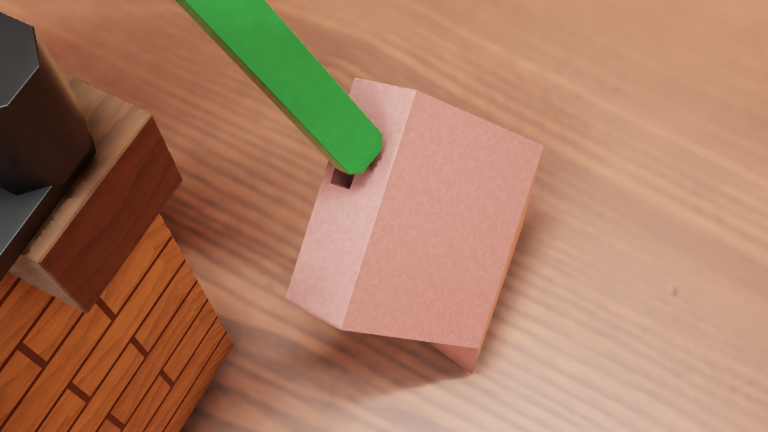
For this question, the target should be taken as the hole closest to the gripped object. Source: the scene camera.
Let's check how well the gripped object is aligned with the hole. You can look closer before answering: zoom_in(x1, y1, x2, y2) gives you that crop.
zoom_in(170, 0, 460, 290)
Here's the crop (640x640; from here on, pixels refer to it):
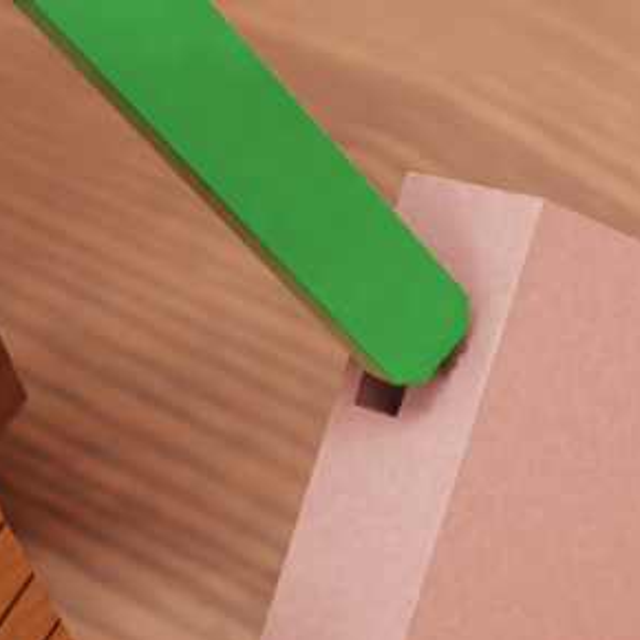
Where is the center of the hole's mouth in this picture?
[393, 352]
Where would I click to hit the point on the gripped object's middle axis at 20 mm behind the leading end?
[315, 222]
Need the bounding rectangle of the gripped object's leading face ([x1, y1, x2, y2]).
[387, 308, 478, 393]
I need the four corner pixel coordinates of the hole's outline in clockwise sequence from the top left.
[390, 286], [434, 298], [396, 419], [353, 404]
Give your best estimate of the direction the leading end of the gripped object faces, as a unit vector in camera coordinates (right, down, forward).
[0.56, 0.58, 0.59]
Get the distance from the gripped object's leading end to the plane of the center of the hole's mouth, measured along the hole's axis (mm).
2.5
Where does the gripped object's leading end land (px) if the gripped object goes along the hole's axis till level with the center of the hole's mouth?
[448, 355]
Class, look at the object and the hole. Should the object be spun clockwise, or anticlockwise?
anticlockwise
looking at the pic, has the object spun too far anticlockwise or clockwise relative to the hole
clockwise
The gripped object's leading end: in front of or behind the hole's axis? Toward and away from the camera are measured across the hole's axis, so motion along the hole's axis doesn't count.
In front
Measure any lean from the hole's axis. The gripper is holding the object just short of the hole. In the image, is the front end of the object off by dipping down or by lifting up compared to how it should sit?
down
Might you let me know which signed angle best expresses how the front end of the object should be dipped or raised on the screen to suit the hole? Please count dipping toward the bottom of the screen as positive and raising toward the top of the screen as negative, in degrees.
-24°
